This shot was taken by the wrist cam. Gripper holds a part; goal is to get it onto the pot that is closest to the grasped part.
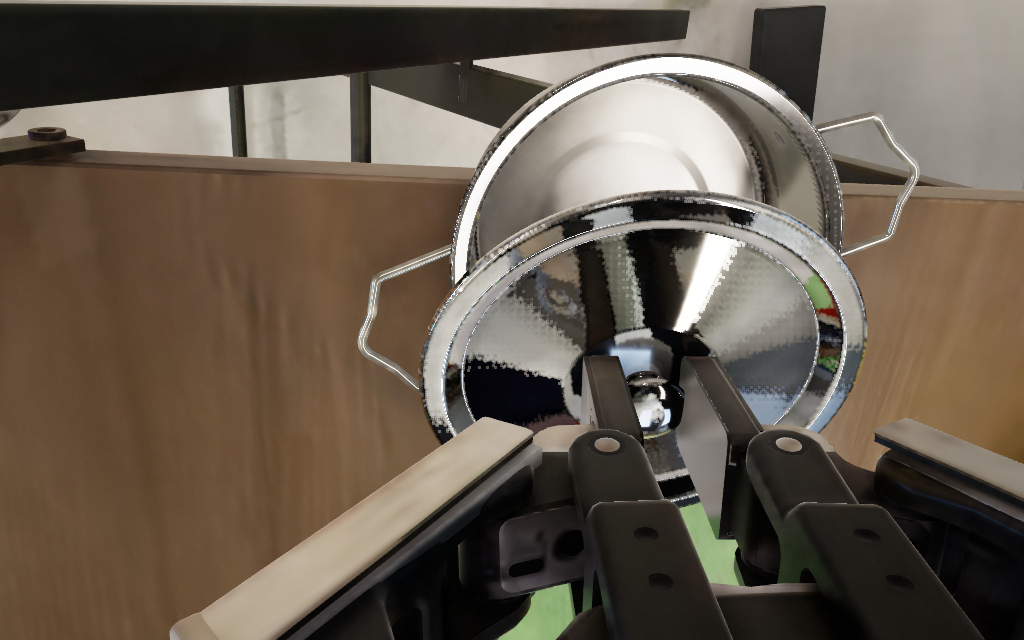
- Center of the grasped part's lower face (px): (638, 373)
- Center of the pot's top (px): (652, 266)
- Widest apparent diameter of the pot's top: 417 px
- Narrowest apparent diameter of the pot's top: 362 px
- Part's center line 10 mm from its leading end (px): (646, 406)
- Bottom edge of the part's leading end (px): (619, 489)
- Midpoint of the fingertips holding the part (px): (645, 396)
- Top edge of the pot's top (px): (669, 52)
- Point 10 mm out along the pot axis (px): (665, 281)
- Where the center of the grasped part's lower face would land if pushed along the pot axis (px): (612, 331)
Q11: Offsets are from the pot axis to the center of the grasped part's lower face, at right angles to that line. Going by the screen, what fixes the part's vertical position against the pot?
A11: Bring it higher
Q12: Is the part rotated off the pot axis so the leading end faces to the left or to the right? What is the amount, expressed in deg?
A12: 5 degrees right
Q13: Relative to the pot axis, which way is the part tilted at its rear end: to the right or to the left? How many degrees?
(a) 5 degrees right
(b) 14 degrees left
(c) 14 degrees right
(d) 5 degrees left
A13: d
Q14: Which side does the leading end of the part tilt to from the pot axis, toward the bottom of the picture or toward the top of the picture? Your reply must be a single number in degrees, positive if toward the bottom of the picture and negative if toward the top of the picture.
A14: -17
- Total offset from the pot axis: 1.9 cm
